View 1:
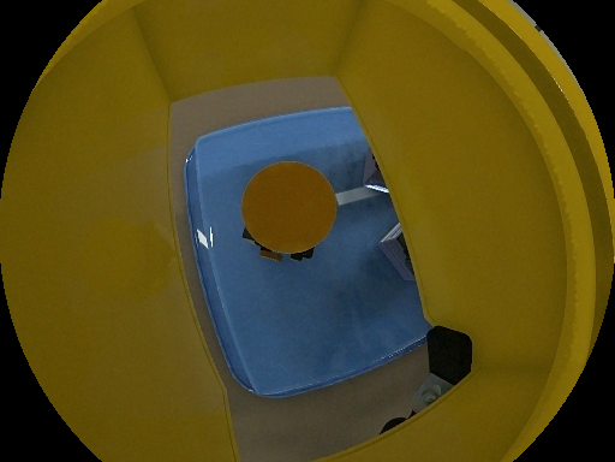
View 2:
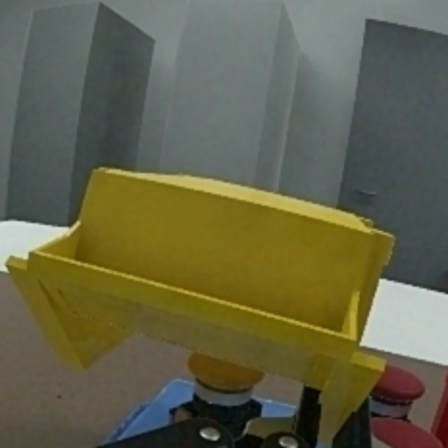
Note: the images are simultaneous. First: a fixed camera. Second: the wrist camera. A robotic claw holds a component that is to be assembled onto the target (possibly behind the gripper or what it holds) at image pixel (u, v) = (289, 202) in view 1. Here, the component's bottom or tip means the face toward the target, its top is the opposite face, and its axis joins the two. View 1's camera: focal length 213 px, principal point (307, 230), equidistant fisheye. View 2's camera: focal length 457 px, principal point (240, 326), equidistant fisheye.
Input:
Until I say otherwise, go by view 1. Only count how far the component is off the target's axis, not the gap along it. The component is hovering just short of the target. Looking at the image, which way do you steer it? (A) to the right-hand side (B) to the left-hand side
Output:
A

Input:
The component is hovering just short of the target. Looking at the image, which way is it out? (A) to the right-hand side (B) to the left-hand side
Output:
B

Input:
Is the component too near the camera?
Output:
No

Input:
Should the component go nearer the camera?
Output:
Yes

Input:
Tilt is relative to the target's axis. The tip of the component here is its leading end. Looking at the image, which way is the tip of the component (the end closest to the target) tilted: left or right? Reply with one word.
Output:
left

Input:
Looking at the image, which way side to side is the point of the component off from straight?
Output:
Left
